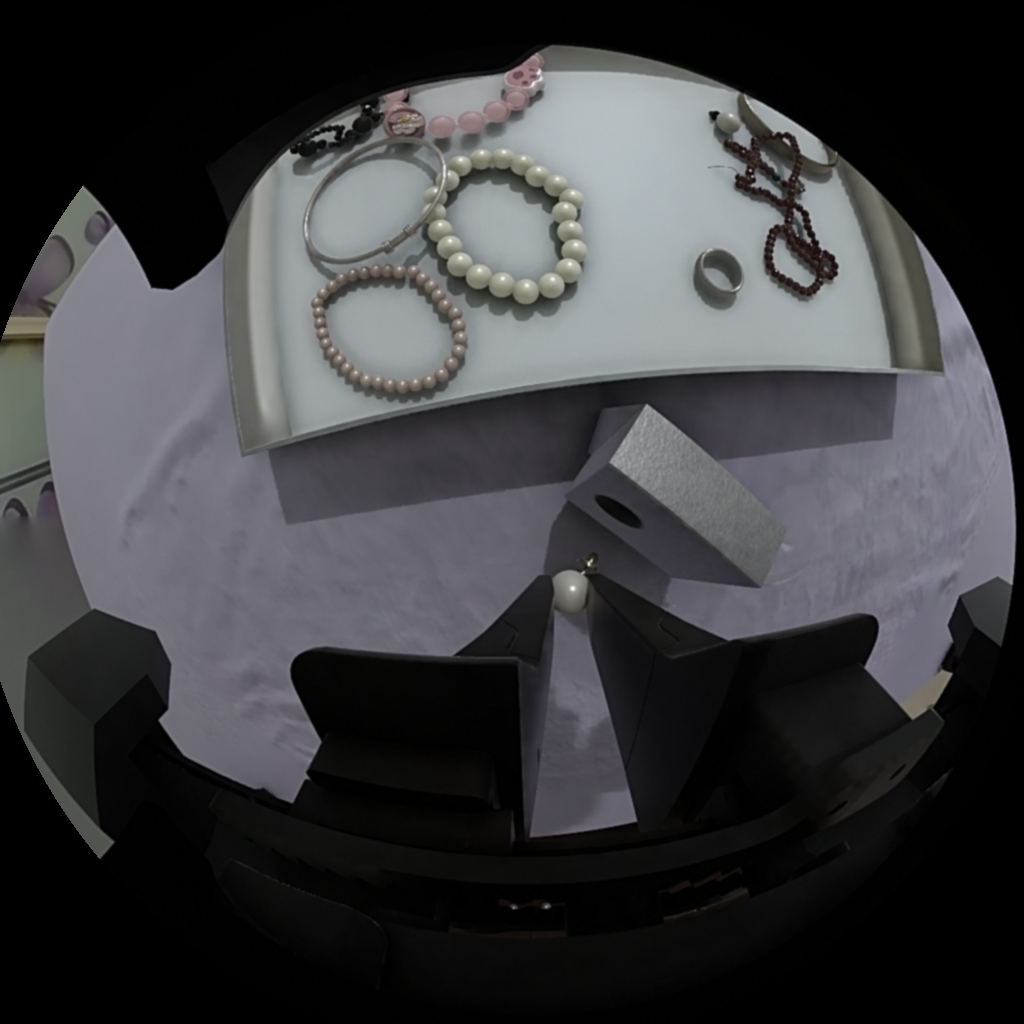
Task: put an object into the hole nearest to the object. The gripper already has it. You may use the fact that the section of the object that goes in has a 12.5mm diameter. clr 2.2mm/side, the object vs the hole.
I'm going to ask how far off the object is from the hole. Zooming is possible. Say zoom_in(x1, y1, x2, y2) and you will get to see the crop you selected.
zoom_in(510, 500, 670, 660)
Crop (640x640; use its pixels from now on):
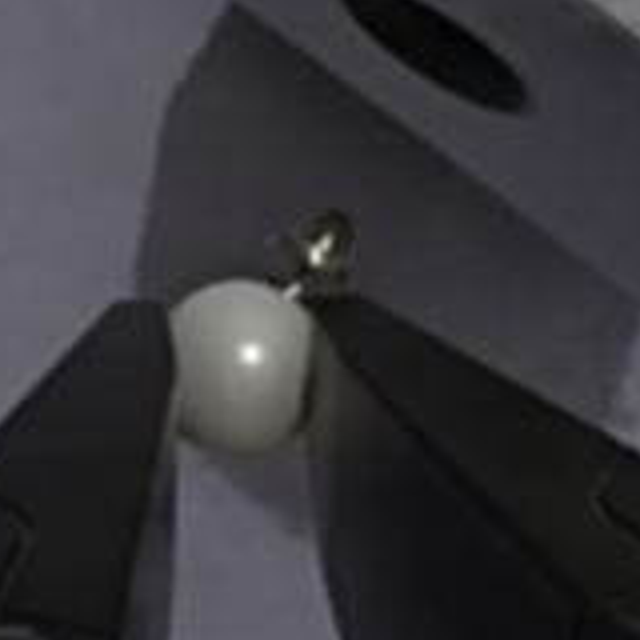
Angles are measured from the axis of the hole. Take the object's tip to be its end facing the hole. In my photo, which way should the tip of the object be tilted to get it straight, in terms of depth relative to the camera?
Toward the camera
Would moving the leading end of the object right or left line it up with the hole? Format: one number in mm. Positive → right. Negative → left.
-1.1
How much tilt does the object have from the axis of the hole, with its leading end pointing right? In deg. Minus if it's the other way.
0
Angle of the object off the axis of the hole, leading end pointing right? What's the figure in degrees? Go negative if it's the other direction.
0
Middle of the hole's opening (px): (433, 48)
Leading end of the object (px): (342, 214)
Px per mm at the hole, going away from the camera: 3.7
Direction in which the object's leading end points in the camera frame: [0.58, -0.78, 0.22]
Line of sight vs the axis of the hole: 74°
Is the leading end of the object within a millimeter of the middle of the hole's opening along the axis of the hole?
No
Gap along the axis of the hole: 14.2 mm
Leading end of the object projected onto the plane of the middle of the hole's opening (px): (442, 60)
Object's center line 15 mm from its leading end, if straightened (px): (228, 381)
